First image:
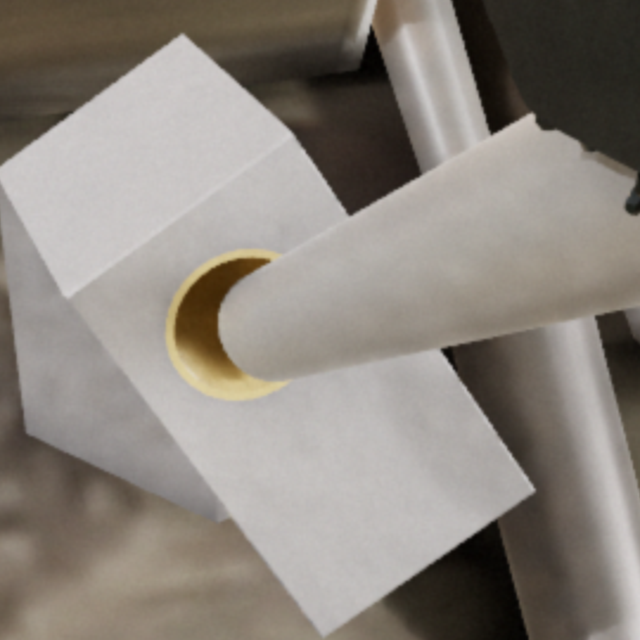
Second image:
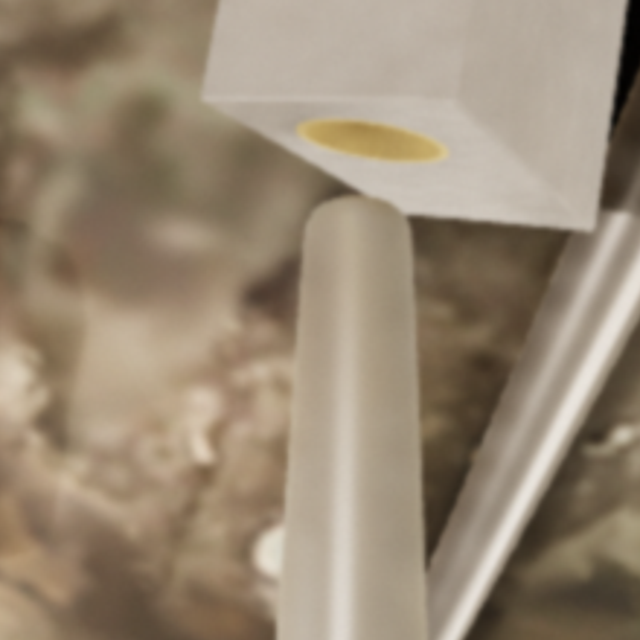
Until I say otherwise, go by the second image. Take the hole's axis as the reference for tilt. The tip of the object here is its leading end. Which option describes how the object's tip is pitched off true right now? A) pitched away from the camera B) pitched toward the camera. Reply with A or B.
A

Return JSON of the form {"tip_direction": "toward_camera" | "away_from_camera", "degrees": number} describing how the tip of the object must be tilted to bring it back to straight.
{"tip_direction": "toward_camera", "degrees": 27}

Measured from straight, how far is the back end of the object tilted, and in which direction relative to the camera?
27°, toward the camera

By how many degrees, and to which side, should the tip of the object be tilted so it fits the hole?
7° to the right

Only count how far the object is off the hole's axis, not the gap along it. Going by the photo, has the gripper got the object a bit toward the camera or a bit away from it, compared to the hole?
A bit toward the camera, 3.5 mm.
